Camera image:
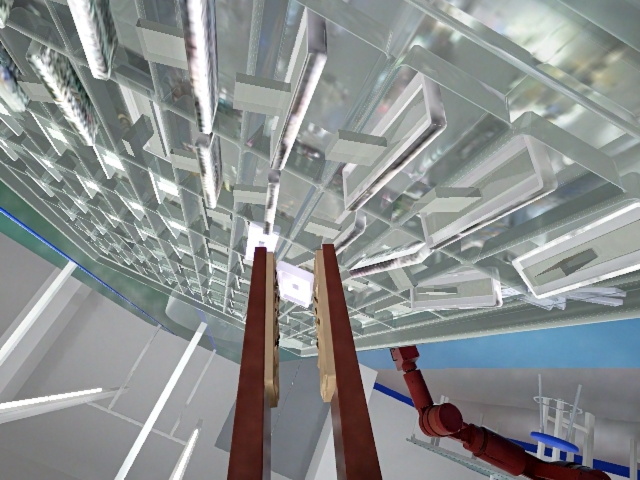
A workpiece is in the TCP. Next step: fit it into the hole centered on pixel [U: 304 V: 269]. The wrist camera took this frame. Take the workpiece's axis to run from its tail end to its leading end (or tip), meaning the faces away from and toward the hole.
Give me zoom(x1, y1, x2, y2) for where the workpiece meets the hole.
zoom(220, 120, 450, 350)
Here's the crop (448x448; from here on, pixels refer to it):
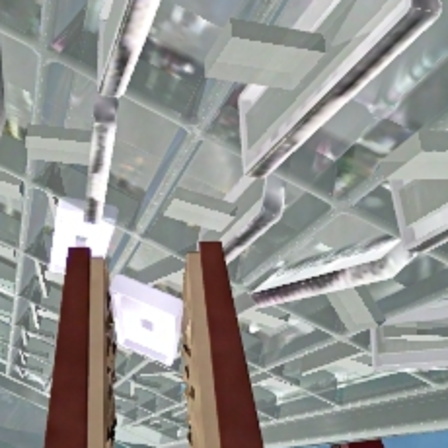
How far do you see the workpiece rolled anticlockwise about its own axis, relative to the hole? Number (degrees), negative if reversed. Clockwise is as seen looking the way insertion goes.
12
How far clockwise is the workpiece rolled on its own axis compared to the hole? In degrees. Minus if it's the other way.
-12
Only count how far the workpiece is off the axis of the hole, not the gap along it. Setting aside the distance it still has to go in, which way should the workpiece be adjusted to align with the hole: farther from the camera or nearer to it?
Farther
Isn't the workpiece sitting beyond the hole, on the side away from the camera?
No
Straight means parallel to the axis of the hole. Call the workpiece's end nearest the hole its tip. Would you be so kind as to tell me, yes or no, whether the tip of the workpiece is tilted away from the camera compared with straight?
No
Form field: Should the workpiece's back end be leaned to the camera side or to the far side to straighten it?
The back end should be leaned 2° to the camera side.
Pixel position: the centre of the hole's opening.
(163, 290)
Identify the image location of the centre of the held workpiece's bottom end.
(150, 317)
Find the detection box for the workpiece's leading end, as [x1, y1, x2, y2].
[116, 271, 185, 352]
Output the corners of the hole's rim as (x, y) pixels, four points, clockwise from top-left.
(139, 239), (234, 287), (182, 329), (107, 292)
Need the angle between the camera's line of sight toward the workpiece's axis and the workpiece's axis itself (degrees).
75
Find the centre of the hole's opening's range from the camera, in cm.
15.3 cm
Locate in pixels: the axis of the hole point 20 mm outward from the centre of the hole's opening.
(127, 371)
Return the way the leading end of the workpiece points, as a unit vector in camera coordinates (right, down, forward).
[0.38, -0.84, 0.38]
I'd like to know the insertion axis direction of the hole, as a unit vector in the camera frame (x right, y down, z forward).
[0.37, -0.83, 0.41]
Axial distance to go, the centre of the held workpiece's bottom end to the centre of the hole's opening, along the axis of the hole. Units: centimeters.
1.4 cm
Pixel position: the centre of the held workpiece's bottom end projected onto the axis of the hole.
(138, 347)
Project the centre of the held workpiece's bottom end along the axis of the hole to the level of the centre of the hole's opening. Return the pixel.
(180, 251)
